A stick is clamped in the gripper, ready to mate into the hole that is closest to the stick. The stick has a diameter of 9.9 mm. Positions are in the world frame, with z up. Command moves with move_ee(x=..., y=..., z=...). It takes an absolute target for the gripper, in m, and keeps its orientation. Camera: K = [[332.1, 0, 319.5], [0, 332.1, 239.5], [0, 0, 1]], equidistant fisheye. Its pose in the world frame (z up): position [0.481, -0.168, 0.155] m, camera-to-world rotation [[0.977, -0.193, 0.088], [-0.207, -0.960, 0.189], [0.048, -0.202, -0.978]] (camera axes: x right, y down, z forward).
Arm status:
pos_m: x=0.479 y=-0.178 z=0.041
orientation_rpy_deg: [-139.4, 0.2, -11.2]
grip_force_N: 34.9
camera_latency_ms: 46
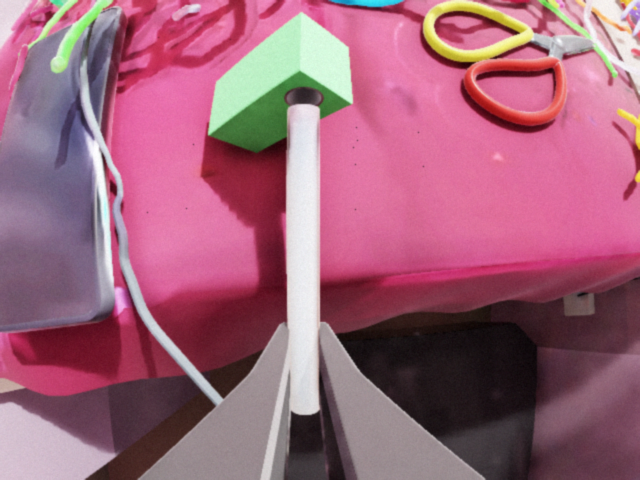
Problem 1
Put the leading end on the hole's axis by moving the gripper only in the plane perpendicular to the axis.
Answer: move_ee(x=0.479, y=-0.178, z=0.043)

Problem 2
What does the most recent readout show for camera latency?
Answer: 46 ms
